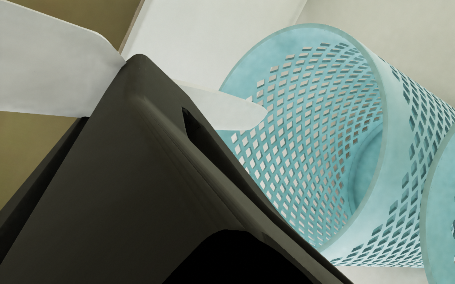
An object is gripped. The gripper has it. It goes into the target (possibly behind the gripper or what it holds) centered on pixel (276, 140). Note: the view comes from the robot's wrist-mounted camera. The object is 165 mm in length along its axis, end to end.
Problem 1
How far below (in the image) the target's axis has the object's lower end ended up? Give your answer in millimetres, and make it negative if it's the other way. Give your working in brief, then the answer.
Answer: Leading end at (259, 119), target at (276, 140)
Gap along the axis ≈ 13.3 mm
Pushed straight in, it lands at (284, 127)
Its miss has a component of 14.2 px up in the image
Scale that way ≈ 2.69 px/mm
Offset = 14.2 / 2.69 = 5.3 mm
So: -5.3
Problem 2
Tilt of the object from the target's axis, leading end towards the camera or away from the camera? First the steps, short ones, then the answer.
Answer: If it were straight, the object would be seen about 47° from end-on
It's seen about 17° from end-on
Its back end leans 47 - 17 = 30° towards the camera, so its leading end points away from the camera
So: away
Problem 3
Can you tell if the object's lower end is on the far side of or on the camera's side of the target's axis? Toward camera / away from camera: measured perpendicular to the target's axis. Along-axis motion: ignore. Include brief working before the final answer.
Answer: Leading end at (259, 119), target at (276, 140)
Gap along the axis ≈ 13.3 mm
Pushed straight in, it lands at (284, 127)
Its miss has a component of 3.1 px towards the camera
Scale that way ≈ 1.93 px/mm
Offset = 3.1 / 1.93 = 1.6 mm
So: camera's side
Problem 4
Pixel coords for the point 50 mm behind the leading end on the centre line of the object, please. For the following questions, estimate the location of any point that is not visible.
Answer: (203, 108)
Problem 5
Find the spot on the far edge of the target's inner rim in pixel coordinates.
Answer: (209, 117)
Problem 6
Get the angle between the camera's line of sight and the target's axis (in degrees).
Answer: 45 degrees
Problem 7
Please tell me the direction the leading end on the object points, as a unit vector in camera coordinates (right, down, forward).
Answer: [0.35, 0.01, 0.94]
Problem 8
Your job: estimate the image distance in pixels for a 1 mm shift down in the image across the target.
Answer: 2.7
